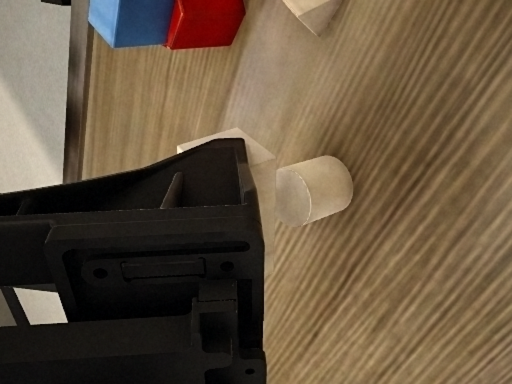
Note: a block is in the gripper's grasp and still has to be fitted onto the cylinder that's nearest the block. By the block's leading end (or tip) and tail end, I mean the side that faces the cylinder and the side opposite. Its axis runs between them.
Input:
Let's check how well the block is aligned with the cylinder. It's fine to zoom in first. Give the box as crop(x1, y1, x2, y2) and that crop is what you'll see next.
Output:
crop(110, 20, 380, 290)
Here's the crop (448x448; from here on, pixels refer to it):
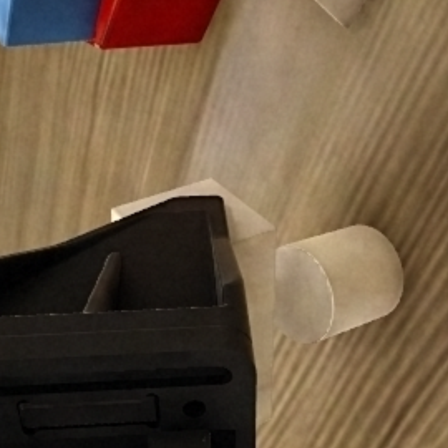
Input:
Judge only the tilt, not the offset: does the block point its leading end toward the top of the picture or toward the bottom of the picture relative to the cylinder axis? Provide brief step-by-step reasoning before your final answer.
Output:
Leading end at (242, 302)
10 mm back along its center line: (210, 315)
If it were straight, that would be at (213, 312)
The difference has a component of 1.7 px toward the bottom of the picture
At about 3.9 px/mm, that's 1.7 / 3.9 = 0.4 mm
Its tail end leans asin(0.4 / 10) = 2° that way, so its leading end points toward the top of the picture
Answer: up
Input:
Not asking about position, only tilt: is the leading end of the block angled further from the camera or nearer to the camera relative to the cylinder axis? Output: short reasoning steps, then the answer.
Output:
If it were straight, the block would be seen about 52° from end-on
It's seen about 64° from end-on
Its tail end leans 64 - 52 = 12° further from the camera, so its leading end points nearer to the camera
Answer: nearer
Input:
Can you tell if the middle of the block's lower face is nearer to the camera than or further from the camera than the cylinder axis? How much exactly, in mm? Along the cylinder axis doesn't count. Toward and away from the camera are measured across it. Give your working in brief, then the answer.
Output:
Leading end at (242, 302), cylinder at (295, 295)
Gap along the axis ≈ 20.1 mm
Pushed straight on, it lands at (297, 284)
Its miss has a component of 5.3 px nearer to the camera
Scale that way ≈ 2.37 px/mm
Offset = 5.3 / 2.37 = 2.2 mm
Answer: nearer, 2.2 mm
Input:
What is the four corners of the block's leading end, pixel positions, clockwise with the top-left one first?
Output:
(211, 176), (277, 227), (271, 419), (216, 361)
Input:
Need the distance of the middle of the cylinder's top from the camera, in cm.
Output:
22.8 cm
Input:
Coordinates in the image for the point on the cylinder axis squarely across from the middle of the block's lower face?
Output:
(241, 314)
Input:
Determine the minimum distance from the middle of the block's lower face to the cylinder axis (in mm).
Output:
3.5 mm
